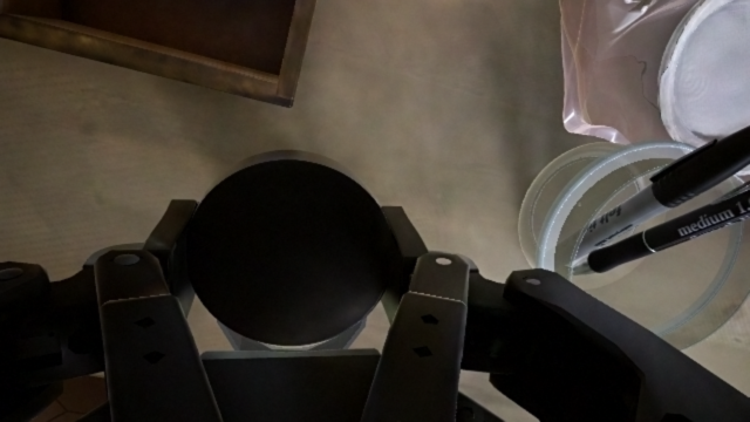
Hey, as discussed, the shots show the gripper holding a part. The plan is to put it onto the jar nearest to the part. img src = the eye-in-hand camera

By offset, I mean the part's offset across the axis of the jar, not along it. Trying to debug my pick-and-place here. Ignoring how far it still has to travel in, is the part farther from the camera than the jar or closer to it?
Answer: Closer
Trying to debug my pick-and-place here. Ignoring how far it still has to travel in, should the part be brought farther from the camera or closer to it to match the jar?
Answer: Farther
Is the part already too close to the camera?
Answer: Yes
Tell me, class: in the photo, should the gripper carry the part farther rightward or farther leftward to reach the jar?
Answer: It should carry it farther rightward.
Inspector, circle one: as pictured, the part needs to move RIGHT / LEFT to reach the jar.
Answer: Right
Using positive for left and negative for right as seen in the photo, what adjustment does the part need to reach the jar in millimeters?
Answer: -0.8 mm
